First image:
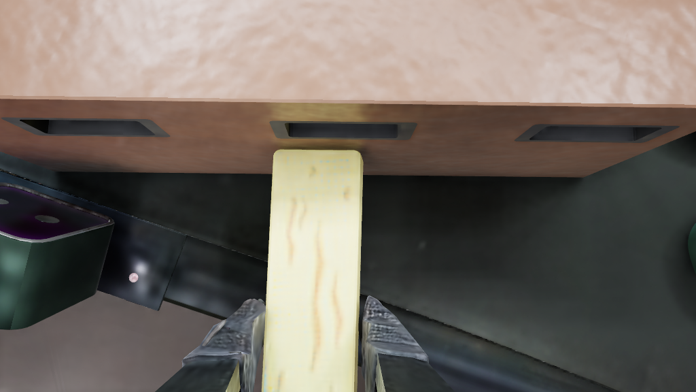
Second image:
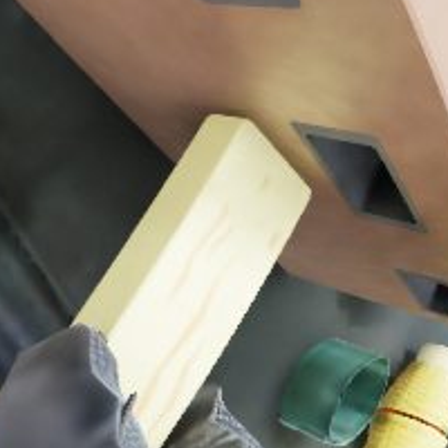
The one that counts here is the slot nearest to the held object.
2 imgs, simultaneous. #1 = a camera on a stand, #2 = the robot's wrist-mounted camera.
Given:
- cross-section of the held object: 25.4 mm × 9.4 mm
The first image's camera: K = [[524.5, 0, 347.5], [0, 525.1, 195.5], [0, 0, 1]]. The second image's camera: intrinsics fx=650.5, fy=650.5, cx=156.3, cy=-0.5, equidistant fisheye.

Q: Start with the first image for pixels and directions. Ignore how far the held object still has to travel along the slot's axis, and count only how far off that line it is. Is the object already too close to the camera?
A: No
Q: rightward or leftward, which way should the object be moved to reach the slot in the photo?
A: rightward
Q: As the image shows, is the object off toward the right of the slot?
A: No
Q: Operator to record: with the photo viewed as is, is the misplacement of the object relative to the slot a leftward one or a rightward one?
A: Leftward
